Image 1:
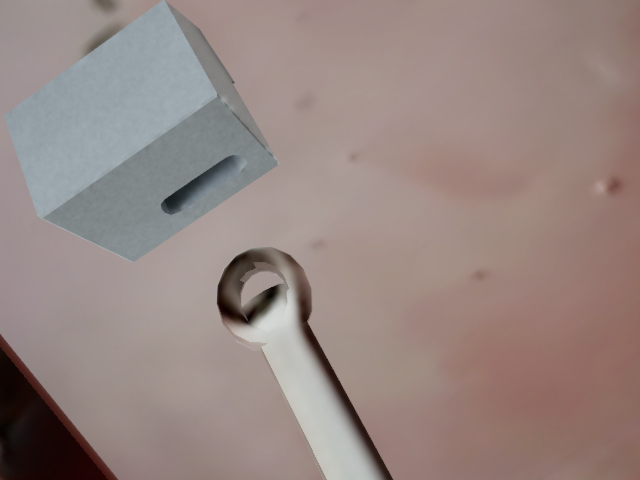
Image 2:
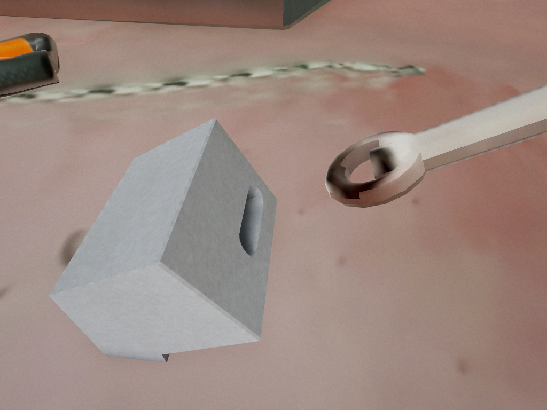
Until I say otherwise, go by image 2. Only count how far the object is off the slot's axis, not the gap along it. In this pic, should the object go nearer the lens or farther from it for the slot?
Farther

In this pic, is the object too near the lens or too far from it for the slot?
Too near

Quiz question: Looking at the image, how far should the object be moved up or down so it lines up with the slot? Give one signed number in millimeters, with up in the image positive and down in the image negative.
-2.7 mm
